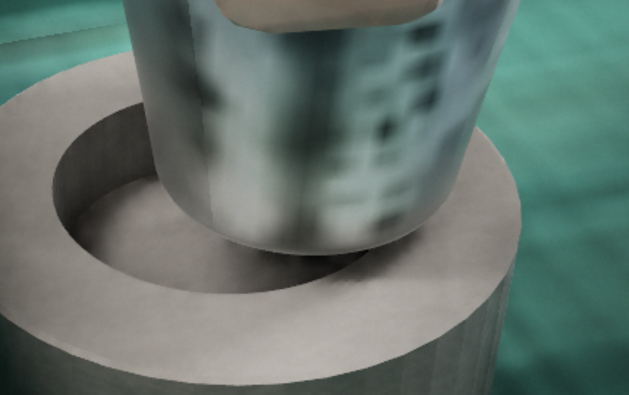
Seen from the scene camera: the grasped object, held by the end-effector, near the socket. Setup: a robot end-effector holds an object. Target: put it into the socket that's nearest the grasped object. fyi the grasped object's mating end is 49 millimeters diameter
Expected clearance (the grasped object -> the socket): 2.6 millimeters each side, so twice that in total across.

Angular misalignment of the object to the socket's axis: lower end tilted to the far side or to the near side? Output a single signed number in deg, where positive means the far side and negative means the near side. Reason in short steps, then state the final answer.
Lower end at (301, 169)
20 mm back along its center line: (309, 58)
If it were straight, that would be at (308, 57)
The difference has a component of 0.8 px to the near side
At about 3.56 px/mm, that's 0.8 / 3.56 = 0.2 mm
Its top leans asin(0.2 / 20) = 1° that way, so its lower end points to the far side
=> 1

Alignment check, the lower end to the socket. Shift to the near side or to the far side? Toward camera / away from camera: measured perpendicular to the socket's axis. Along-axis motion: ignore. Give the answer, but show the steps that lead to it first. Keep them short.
Lower end at (301, 169), socket at (221, 182)
Gap along the axis ≈ 4.6 mm
Pushed straight in, it lands at (300, 193)
Its miss has a component of 8.3 px to the near side
Scale that way ≈ 3.77 px/mm
Offset = 8.3 / 3.77 = 2.2 mm
=> far side
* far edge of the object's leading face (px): (302, 92)
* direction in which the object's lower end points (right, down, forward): [0.08, 0.80, 0.60]
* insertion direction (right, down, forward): [0.08, 0.81, 0.59]
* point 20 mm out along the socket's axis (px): (224, 74)
